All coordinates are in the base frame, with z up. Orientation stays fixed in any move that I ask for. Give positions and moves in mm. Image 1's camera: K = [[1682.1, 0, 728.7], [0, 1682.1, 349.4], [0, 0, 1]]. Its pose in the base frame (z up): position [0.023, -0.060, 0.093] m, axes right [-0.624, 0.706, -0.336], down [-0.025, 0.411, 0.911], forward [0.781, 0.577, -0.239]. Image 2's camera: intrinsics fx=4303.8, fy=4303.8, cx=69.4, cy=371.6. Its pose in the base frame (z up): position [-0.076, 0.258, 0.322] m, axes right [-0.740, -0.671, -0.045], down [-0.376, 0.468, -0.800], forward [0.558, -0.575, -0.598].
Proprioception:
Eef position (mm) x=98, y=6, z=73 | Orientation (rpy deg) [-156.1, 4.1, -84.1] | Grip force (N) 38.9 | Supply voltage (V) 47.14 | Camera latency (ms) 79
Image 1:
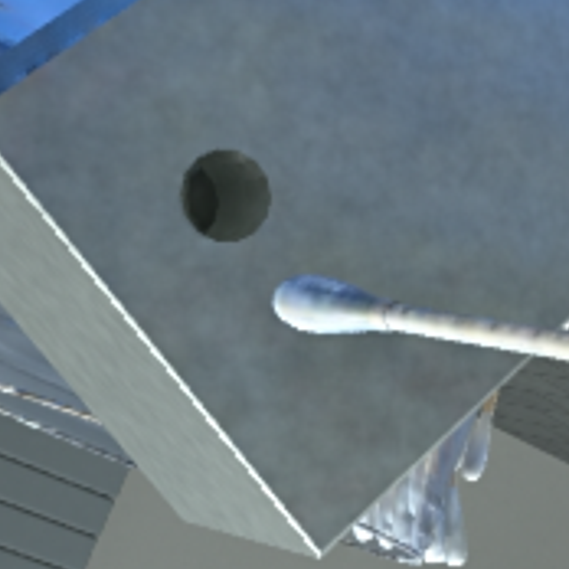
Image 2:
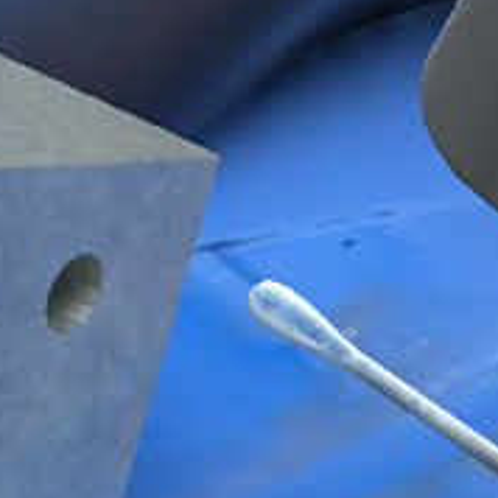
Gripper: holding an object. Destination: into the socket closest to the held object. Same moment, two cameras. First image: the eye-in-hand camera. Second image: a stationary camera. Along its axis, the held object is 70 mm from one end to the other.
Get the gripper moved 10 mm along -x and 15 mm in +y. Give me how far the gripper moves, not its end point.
x=-10, y=15, z=0
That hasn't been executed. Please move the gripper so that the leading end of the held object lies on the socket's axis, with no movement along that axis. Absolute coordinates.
x=98, y=6, z=62
